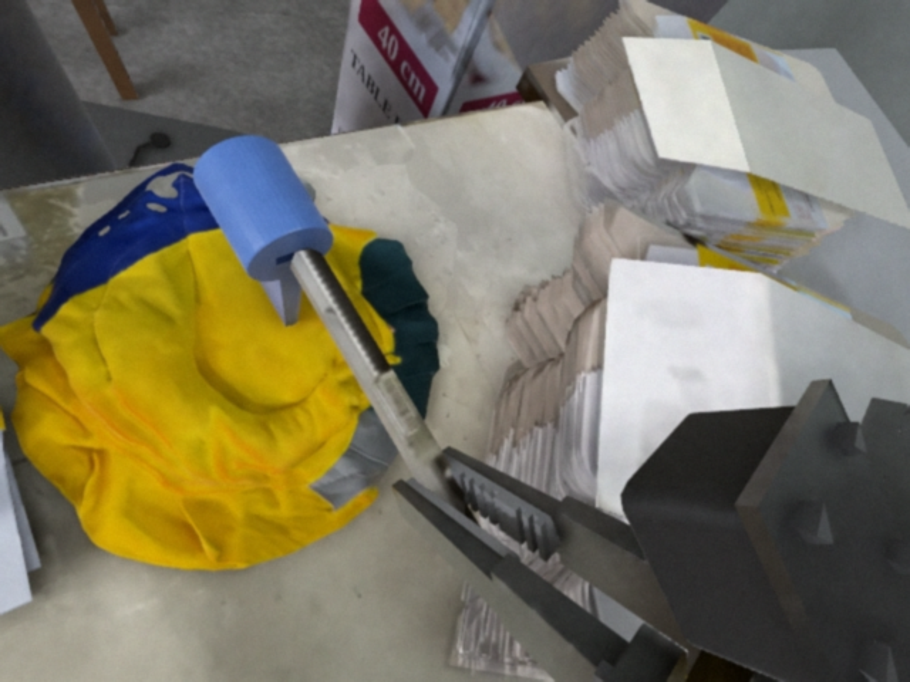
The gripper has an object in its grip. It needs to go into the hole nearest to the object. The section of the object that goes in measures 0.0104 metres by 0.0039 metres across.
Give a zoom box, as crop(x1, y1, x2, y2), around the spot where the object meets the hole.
crop(220, 190, 370, 340)
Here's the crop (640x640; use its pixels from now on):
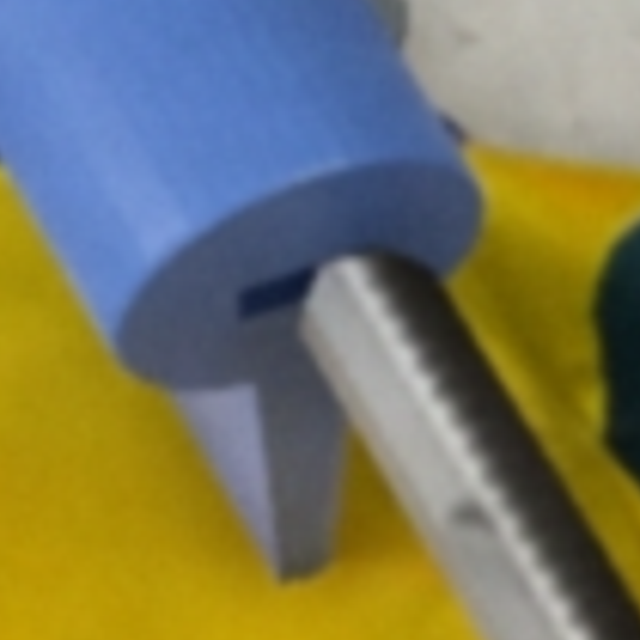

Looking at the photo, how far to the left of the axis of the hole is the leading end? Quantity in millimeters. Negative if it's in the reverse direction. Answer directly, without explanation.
-3

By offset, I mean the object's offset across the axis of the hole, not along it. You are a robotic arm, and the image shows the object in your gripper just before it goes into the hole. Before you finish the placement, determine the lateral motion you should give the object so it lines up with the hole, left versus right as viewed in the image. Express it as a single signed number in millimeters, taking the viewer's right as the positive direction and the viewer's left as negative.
-3 mm

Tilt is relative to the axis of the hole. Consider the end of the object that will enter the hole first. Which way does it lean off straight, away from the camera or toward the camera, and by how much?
Away from the camera, 3.0°

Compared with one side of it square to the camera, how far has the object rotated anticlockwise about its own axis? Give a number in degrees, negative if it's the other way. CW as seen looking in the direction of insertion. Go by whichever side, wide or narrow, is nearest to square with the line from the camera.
-23.7
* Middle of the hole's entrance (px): [309, 281]
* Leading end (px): [350, 271]
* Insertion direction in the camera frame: [-0.53, -0.85, 0.09]
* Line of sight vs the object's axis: 62.1 degrees

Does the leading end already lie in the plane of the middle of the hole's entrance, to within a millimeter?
Yes
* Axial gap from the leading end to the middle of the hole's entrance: 1 mm
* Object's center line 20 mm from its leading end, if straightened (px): [481, 490]
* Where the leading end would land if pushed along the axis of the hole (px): [345, 262]
